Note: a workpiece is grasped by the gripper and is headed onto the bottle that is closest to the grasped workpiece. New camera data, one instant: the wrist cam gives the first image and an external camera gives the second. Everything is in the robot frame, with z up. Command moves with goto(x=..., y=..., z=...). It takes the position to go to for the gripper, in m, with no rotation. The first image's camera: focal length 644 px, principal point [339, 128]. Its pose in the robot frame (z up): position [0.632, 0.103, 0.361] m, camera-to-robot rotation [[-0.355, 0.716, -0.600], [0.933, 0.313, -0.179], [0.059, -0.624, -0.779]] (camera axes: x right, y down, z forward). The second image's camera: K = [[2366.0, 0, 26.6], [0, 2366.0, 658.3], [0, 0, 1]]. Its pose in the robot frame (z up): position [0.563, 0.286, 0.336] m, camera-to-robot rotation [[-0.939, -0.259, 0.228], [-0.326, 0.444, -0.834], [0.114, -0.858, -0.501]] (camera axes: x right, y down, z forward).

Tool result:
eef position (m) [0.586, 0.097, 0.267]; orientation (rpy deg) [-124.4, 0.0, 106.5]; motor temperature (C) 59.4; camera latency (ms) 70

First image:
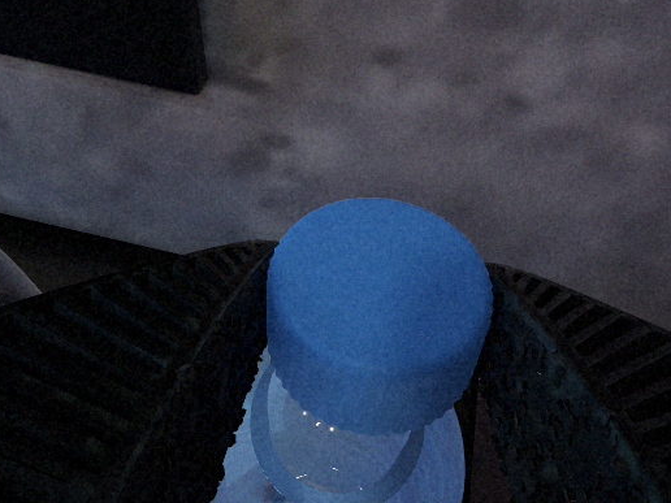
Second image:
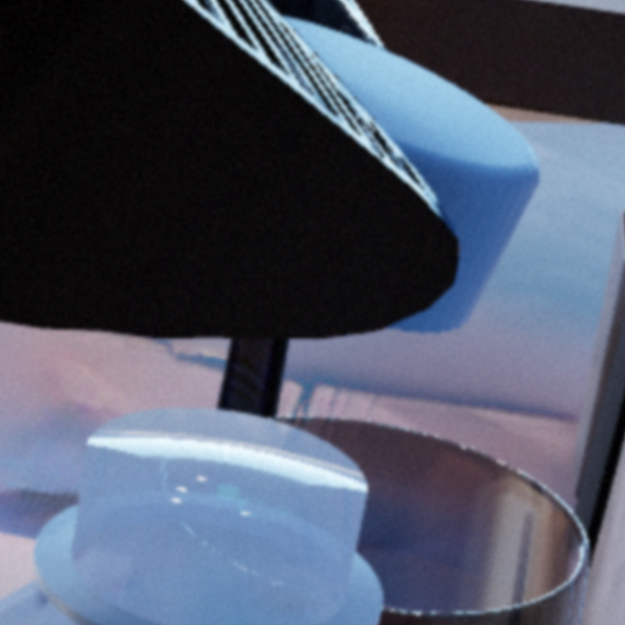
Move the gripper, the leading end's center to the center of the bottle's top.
goto(x=0.589, y=0.095, z=0.244)
